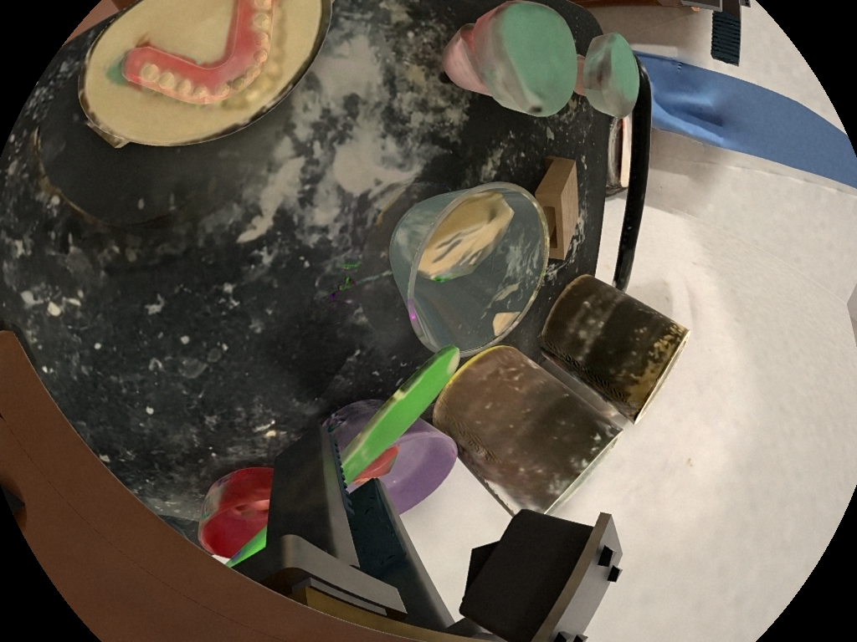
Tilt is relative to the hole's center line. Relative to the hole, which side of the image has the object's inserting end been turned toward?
Right
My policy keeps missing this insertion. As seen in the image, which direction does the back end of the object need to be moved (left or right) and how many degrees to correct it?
Right, 11 degrees
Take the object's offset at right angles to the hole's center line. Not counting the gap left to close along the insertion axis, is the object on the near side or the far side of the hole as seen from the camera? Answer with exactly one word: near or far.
near
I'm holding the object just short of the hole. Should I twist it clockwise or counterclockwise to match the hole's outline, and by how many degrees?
Counterclockwise, 12 degrees.
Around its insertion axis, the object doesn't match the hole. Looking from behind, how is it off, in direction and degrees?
Clockwise by 12°
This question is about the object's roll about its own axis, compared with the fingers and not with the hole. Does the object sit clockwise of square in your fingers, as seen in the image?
Yes
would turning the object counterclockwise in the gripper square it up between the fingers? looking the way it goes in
yes
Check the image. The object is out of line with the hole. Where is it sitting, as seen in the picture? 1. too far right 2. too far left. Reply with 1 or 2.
2
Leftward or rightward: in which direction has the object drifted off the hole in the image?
Leftward
